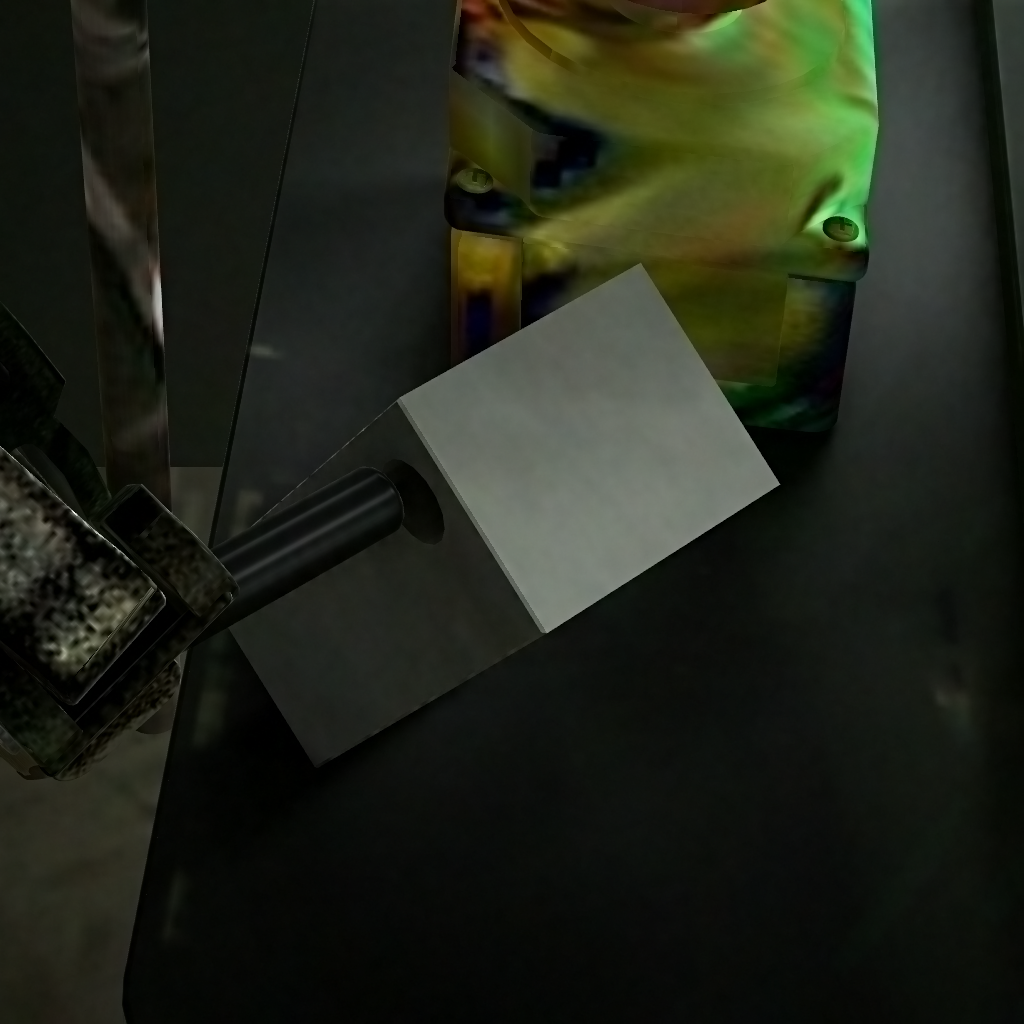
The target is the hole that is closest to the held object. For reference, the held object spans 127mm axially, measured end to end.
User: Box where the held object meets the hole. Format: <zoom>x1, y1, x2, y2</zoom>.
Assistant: <zoom>180, 370, 490, 680</zoom>
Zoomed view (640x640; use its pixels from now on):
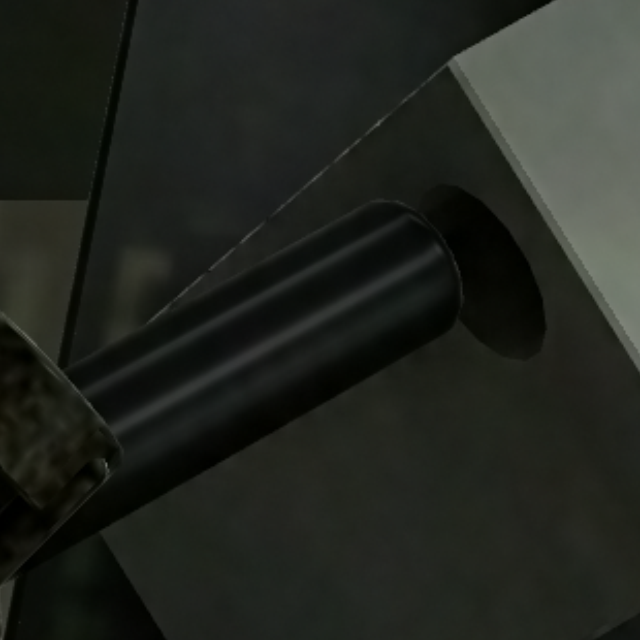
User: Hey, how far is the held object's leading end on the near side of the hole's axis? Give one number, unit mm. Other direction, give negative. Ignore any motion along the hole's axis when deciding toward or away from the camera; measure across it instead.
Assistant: +1.0
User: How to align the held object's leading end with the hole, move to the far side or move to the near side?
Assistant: far side
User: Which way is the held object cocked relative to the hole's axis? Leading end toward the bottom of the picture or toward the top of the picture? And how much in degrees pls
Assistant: 1° down
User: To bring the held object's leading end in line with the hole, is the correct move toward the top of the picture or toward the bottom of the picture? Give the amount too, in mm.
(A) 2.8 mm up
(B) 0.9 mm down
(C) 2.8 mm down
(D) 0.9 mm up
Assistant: C
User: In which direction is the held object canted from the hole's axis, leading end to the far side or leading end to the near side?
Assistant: far side
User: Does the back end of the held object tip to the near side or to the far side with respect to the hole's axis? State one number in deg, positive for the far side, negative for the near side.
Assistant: -2
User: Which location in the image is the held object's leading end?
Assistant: (424, 259)
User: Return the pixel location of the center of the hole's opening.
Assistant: (480, 272)
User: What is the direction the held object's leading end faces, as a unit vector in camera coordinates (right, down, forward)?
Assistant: [0.74, -0.43, 0.52]
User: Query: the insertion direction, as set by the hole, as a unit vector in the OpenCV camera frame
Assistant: [0.74, -0.45, 0.49]
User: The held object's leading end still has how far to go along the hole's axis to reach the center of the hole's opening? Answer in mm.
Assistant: 3.9 mm
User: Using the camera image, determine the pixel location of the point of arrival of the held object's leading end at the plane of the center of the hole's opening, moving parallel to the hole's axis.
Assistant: (466, 234)
